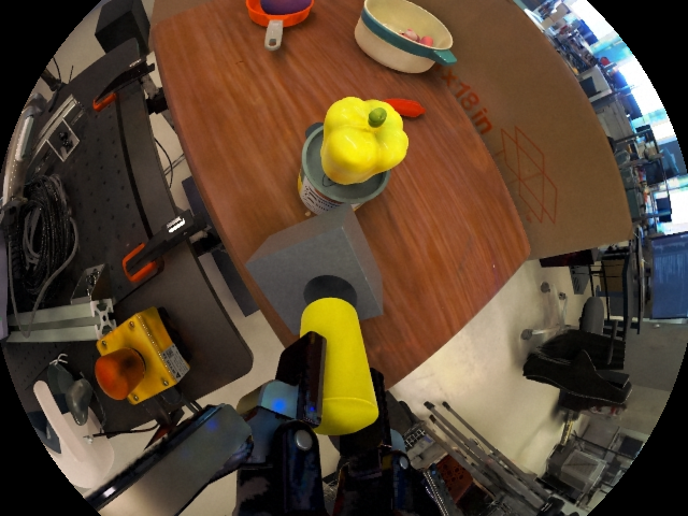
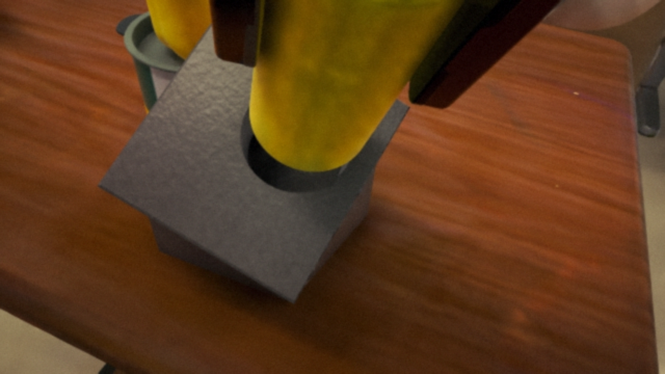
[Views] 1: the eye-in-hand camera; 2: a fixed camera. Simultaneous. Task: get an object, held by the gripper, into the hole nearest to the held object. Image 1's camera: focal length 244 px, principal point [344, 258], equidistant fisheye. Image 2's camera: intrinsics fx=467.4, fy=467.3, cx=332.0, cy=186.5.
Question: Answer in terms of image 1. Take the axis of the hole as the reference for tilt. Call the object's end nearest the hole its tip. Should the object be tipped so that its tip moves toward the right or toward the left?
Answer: Its tip should move toward the right.
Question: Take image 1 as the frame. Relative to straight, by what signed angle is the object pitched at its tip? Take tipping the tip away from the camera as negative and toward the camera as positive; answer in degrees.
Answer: -7.5°
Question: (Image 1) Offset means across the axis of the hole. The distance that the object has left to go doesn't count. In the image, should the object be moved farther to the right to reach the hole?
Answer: No
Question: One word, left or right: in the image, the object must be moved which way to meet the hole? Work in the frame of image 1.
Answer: left
